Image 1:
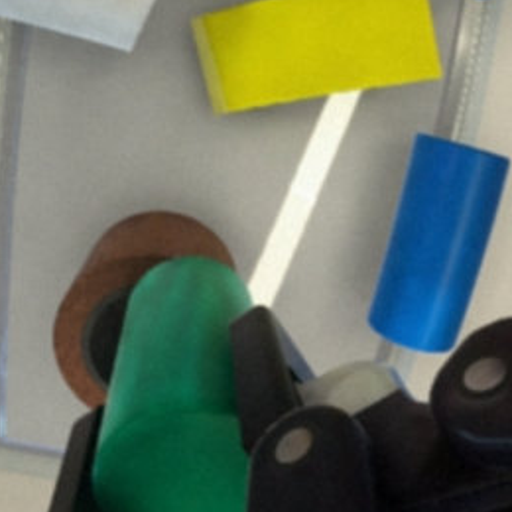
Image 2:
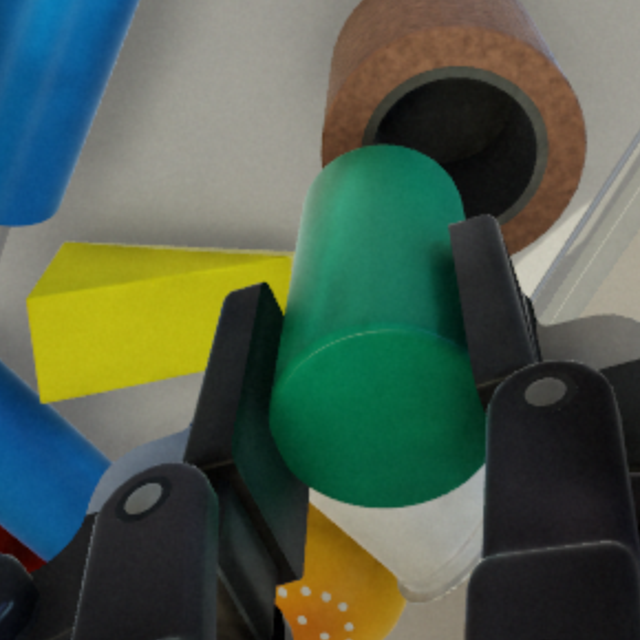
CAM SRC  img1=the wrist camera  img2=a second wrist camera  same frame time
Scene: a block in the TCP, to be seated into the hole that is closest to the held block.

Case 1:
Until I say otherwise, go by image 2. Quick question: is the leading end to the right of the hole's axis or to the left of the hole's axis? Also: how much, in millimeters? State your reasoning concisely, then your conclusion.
Leading end at [382, 215], hole at [454, 157]
Gap along the axis ≈ 6.7 mm
Pushed straight in, it lands at [382, 198]
Its miss has a component of 76.1 px to the left
Scale that way ≈ 5.39 px/mm
Offset = 76.1 / 5.39 = 14.1 mm
Answer: Left, 14.1 mm

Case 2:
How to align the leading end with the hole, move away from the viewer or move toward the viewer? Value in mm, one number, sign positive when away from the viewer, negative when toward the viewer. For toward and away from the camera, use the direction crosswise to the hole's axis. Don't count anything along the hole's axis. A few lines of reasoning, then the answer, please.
Image 2: leading end at [382, 215], hole at [454, 157]
Image 1: leading end at [190, 314], hole at [149, 348]
Let g be the gap along the axis, d the offset away from image 2's camera, and s the offset to the right in image 2
s ≈ -14.1 mm
In image 2 it looks 7.7 mm out along the axis: 0.41 g + 0.91 d + 0.09 s = 7.7
In image 1 it looks -9.2 mm out along the axis: 0.44 g - 0.75 d + 0.5 s = -9.2
Solving: g = 6.7 mm, d = 6.8 mm
Answer: -6.8

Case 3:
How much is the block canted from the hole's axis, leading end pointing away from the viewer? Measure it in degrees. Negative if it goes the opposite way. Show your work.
If it were straight, the block would be seen about 28° from end-on
It's seen about 26° from end-on
Its rear end leans 28 - 26 = 2° toward the viewer, so its leading end points away from the viewer
Answer: +2
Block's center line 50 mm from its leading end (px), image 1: [191, 444]
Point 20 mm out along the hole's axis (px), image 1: [143, 388]
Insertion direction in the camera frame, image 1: [0.00, -0.36, 0.93]
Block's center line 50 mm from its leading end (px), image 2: [384, 383]
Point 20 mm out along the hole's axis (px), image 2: [464, 206]
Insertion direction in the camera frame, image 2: [-0.03, -0.48, 0.88]
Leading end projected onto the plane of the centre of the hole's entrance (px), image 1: [191, 303]

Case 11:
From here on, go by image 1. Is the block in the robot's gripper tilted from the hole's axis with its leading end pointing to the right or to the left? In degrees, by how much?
Left, 1°
